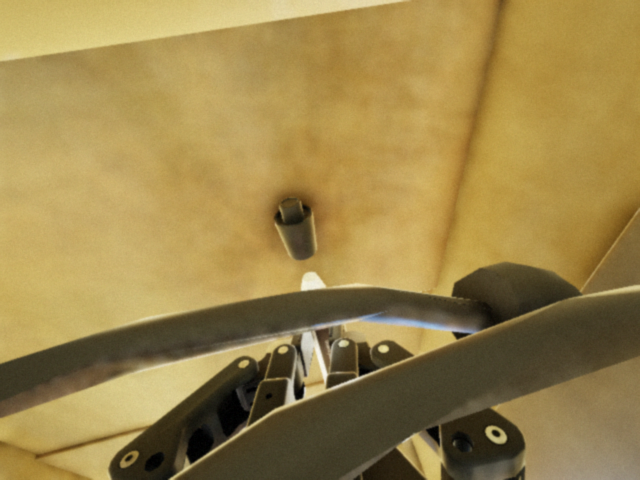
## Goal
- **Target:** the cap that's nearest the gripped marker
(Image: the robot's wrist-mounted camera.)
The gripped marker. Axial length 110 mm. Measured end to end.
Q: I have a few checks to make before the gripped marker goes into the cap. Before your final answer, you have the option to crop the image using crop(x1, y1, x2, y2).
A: crop(270, 220, 370, 320)
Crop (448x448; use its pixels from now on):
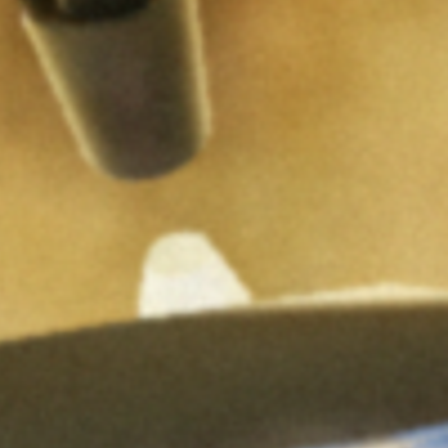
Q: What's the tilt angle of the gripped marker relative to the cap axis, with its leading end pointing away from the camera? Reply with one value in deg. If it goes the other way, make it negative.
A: 5
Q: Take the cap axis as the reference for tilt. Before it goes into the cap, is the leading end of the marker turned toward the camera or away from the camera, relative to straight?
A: away
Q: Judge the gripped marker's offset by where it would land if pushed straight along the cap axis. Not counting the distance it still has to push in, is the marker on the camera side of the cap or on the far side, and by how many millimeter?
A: On the camera side, 8.6 mm.
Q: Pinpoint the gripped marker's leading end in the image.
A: (178, 254)
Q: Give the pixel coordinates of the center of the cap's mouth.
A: (146, 136)
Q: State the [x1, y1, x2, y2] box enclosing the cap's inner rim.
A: [86, 96, 207, 179]
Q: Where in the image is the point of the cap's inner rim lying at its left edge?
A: (86, 153)
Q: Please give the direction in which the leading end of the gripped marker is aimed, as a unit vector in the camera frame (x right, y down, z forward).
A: [-0.17, -0.82, -0.55]
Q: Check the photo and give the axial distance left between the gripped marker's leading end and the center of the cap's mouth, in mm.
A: 12.0
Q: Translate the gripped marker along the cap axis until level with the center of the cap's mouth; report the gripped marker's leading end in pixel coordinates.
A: (159, 183)
